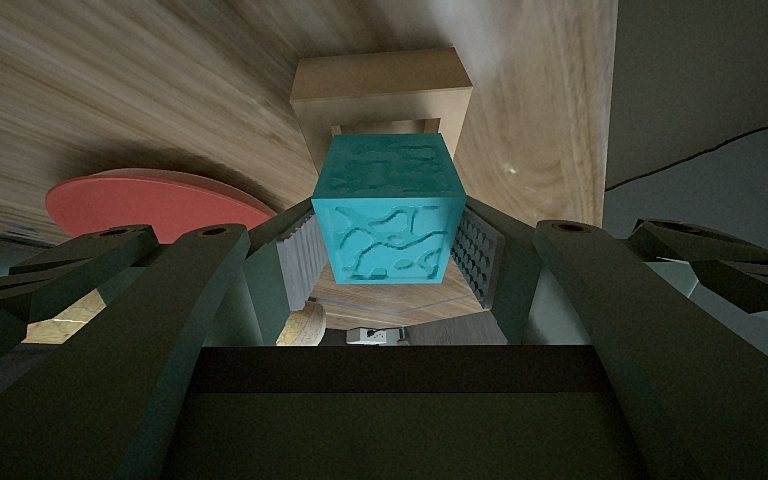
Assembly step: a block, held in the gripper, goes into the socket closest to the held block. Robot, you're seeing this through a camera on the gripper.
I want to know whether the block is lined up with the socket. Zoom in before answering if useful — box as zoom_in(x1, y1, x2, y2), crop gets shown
zoom_in(290, 110, 510, 330)
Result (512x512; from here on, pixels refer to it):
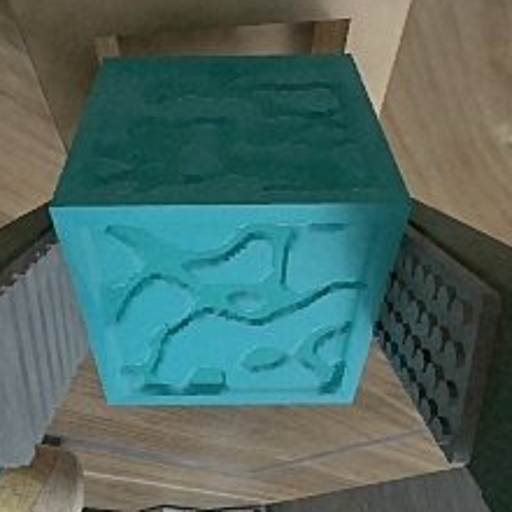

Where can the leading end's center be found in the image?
(227, 163)

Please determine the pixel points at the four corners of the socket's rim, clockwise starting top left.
(92, 37), (350, 18), (318, 192), (136, 206)

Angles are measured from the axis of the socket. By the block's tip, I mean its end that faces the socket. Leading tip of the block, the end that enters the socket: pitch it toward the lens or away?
Toward the lens

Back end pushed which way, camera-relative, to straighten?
Away from the camera.

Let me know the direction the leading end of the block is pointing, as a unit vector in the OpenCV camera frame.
[0.00, -0.73, 0.68]

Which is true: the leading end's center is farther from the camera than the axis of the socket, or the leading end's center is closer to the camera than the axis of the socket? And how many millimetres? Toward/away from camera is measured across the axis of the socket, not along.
0.3 mm farther

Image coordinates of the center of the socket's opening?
(225, 128)

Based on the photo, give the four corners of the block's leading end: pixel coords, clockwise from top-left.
(103, 57), (351, 53), (320, 243), (135, 245)

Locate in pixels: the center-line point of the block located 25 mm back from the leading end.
(228, 231)

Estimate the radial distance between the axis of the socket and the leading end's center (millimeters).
0.4
